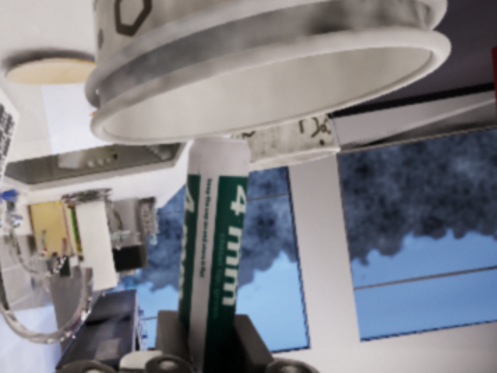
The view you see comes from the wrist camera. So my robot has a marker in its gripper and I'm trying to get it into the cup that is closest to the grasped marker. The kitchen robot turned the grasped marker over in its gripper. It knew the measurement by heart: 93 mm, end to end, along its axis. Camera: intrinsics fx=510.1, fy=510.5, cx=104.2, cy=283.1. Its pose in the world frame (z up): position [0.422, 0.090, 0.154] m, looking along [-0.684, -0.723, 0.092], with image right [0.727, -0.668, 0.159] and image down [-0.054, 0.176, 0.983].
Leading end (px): (220, 138)
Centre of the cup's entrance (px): (252, 106)
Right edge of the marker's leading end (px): (248, 139)
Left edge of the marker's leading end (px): (192, 138)
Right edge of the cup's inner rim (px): (426, 68)
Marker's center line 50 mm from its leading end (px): (206, 305)
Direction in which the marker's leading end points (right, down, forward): [0.03, -0.97, -0.22]
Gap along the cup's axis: 6.0 mm
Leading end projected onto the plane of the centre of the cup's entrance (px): (217, 117)
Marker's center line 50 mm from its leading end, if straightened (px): (243, 308)
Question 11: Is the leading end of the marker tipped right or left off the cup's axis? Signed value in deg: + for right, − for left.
13
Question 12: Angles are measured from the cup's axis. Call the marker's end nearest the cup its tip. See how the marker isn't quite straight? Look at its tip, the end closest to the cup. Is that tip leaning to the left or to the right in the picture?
Right
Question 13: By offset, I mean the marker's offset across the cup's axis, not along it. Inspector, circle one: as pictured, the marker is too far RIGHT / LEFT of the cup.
Left
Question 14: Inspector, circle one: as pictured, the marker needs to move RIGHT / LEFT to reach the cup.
Right
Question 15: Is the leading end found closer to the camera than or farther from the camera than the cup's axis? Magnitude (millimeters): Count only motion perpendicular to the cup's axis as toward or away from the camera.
Farther, 4.9 mm
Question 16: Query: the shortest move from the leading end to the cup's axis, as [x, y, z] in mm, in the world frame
[11.0, -0.1, 0.0]
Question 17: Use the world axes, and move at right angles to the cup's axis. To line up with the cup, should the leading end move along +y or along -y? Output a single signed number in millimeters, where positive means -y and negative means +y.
0.1
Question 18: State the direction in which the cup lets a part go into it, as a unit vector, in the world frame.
[0.00, 0.00, -1.00]
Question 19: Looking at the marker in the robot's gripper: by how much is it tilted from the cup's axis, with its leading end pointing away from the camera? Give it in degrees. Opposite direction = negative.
-4
